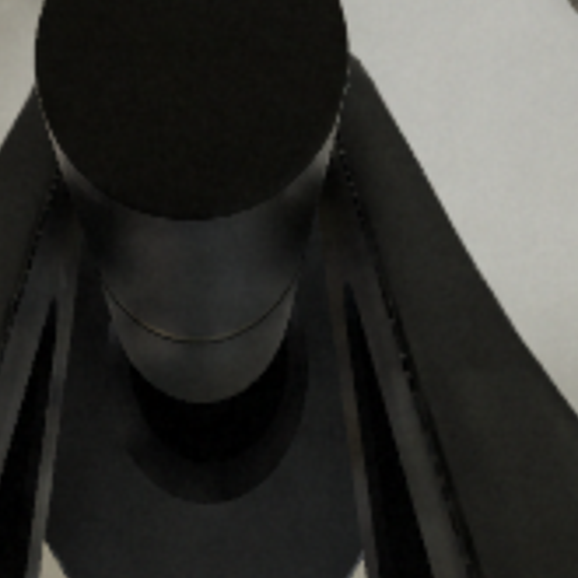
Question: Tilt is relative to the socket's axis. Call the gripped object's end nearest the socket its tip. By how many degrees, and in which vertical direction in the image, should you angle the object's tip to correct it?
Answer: 10° up

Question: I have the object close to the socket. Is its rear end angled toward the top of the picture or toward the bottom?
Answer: Top

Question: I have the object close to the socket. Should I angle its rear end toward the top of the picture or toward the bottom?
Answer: Bottom

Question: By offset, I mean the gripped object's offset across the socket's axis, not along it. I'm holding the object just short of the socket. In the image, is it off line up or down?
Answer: up
